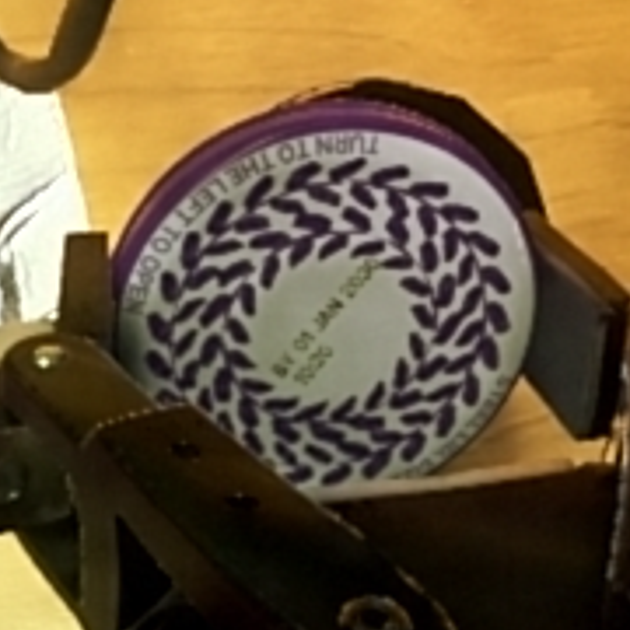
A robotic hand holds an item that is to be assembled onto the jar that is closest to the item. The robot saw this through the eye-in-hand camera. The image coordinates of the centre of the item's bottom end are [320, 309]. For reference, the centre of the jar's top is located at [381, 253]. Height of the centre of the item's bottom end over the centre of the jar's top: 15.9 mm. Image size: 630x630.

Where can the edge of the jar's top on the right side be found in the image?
[555, 240]
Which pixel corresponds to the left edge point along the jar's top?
[203, 260]
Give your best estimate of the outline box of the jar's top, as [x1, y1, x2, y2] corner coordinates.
[204, 79, 555, 428]
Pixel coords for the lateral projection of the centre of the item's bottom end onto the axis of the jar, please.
[389, 251]
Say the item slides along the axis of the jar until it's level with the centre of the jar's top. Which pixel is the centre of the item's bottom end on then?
[319, 306]
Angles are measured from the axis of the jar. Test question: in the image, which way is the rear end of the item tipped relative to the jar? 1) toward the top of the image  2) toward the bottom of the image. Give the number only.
2
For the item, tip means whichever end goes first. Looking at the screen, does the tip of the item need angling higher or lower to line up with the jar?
Lower
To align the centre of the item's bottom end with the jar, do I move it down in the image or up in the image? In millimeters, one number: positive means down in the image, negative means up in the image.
-8.4
